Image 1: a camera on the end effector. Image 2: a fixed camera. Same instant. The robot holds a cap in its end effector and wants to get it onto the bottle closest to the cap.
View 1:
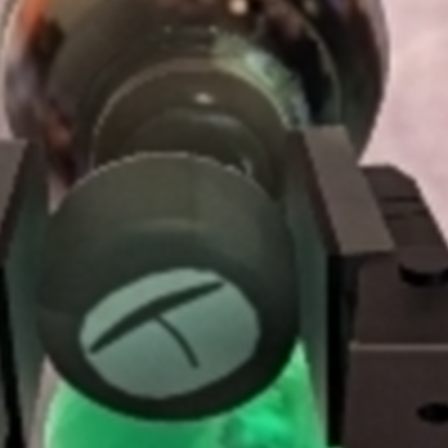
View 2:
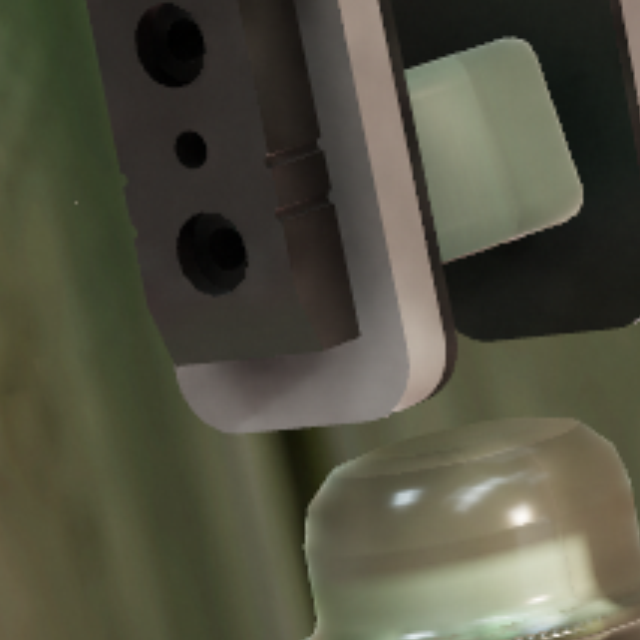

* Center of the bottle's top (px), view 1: x=192, y=184
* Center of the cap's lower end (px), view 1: x=169, y=252
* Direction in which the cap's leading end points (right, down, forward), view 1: [-0.06, -0.38, 0.92]
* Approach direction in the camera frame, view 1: [-0.06, -0.24, 0.97]
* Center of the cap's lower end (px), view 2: x=411, y=274
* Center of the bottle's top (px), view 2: x=452, y=438
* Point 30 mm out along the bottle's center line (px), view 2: x=373, y=62
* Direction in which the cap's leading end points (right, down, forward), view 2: [0.33, 0.94, -0.02]
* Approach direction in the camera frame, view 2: [0.21, 0.98, 0.07]
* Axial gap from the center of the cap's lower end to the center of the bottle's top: 13 mm
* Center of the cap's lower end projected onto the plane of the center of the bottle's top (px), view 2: x=444, y=433
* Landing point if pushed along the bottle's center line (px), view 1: x=168, y=205
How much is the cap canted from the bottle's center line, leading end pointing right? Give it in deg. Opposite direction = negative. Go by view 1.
0
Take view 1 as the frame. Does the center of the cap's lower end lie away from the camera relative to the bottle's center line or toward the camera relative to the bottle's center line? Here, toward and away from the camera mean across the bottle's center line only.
Away
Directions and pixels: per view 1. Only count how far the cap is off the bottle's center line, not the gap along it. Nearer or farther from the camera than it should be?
farther
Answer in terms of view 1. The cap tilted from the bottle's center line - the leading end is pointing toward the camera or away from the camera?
Toward
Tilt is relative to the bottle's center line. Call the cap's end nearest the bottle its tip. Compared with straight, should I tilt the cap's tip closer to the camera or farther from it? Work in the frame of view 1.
Farther from the camera.
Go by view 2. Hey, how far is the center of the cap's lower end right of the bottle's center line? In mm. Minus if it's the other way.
-1
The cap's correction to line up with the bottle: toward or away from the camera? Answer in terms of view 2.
Toward
